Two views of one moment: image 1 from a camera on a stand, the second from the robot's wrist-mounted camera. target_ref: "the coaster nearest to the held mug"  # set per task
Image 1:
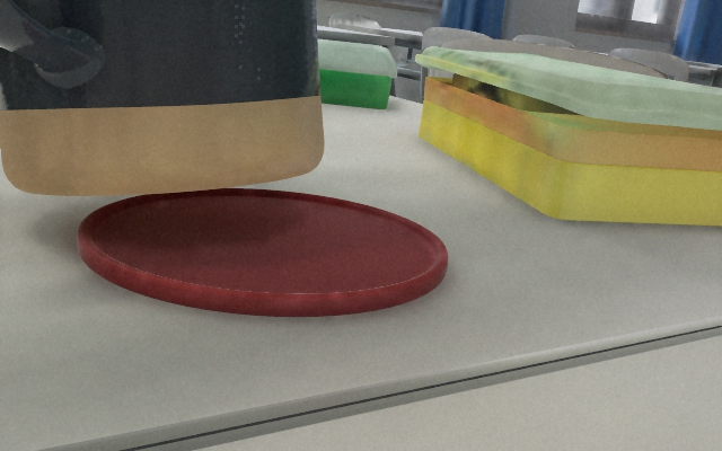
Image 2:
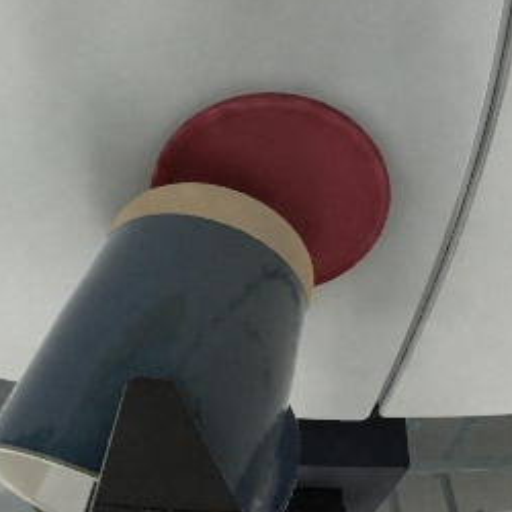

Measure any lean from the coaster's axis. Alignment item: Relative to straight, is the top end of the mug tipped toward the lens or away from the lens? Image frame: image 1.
The top end is tipped 7° away from the lens.
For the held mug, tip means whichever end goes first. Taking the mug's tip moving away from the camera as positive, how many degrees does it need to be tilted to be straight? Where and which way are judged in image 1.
7°
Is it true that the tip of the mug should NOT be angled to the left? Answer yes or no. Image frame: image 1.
no
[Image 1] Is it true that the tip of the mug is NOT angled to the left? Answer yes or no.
yes
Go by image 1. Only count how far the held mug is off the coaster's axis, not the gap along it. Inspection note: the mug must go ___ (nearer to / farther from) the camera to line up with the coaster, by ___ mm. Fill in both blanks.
Nearer to, 11.2 mm
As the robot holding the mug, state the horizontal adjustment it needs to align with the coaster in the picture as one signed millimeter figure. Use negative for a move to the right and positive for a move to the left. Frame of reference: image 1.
-24.6 mm
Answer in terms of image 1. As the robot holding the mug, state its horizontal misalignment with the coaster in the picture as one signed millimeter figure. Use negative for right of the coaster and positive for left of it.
+24.6 mm
